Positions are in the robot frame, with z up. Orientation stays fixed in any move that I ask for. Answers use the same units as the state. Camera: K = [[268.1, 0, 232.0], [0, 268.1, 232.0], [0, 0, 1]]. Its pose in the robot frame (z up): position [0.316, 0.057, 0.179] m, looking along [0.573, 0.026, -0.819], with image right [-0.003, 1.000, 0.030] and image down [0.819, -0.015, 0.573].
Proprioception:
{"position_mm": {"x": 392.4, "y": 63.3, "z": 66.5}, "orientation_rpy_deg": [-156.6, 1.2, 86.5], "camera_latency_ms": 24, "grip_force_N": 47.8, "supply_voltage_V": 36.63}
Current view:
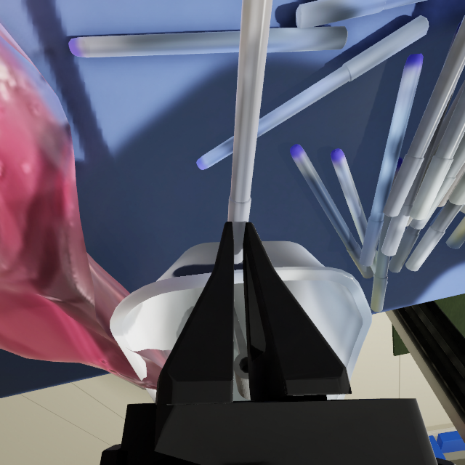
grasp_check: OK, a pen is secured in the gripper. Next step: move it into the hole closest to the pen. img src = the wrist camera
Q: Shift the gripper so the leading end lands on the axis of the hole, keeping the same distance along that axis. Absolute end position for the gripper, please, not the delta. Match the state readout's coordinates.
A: {"x": 392.4, "y": 63.1, "z": 68.9}
